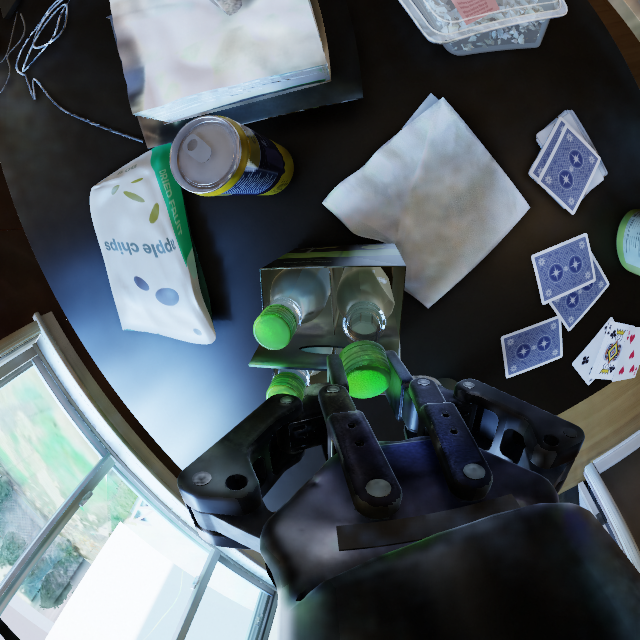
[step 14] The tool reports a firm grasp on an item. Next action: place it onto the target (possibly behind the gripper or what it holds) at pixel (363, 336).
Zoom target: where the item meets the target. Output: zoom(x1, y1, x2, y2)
zoom(320, 290, 420, 390)
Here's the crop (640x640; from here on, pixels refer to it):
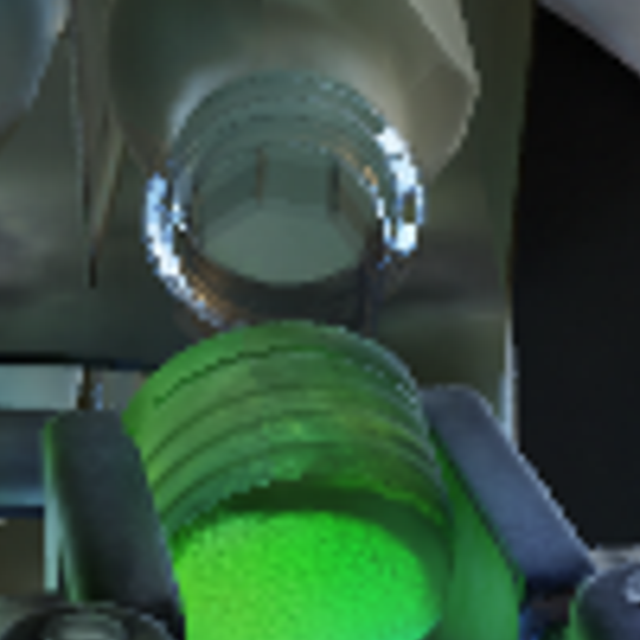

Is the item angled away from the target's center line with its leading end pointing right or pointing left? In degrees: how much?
left, 12°

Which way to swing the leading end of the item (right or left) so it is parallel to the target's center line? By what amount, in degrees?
right, 12°

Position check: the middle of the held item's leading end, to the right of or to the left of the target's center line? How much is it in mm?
left, 0.3 mm

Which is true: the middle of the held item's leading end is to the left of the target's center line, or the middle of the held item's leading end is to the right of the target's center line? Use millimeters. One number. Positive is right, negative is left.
-0.3

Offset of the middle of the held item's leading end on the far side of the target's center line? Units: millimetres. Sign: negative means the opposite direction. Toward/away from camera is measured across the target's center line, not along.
+0.5

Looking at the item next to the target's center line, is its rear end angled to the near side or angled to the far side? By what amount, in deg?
far side, 15°

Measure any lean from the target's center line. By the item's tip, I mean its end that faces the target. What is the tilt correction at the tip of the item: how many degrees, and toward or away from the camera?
15° away from the camera
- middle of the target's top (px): [279, 296]
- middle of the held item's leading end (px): [267, 438]
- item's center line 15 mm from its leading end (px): [298, 572]
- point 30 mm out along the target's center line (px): [270, 450]
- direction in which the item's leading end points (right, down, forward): [-0.06, -0.60, 0.80]
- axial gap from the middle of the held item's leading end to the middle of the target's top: 26.9 mm
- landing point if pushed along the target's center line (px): [276, 301]
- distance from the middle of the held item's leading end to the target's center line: 0.6 mm
